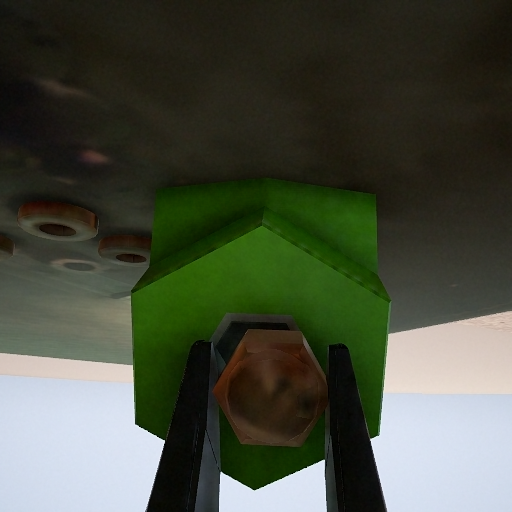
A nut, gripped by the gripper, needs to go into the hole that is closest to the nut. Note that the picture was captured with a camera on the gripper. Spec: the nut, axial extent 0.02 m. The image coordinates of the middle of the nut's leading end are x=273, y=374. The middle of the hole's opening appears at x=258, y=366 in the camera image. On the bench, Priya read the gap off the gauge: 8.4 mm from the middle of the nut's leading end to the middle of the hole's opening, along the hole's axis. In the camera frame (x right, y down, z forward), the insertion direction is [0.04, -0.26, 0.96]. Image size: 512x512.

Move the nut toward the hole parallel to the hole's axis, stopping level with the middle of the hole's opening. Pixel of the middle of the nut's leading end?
x=274, y=354
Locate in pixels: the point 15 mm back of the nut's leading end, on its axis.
x=272, y=396
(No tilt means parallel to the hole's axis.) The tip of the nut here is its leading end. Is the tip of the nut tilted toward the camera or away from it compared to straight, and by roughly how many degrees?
Away from the camera, 13°
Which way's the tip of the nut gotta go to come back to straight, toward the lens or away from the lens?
Toward
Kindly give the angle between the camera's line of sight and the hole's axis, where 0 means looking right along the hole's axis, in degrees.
26
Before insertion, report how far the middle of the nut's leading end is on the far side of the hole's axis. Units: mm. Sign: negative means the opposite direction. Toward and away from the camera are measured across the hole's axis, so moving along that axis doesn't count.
-2.7
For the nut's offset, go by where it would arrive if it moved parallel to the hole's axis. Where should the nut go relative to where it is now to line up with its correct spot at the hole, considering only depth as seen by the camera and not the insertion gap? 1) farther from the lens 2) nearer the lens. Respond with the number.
1
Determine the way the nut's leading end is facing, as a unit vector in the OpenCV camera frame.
[0.04, -0.04, 1.00]
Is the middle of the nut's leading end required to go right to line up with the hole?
No
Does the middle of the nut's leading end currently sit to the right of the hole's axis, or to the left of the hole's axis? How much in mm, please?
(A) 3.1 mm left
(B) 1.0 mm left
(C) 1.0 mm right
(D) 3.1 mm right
D
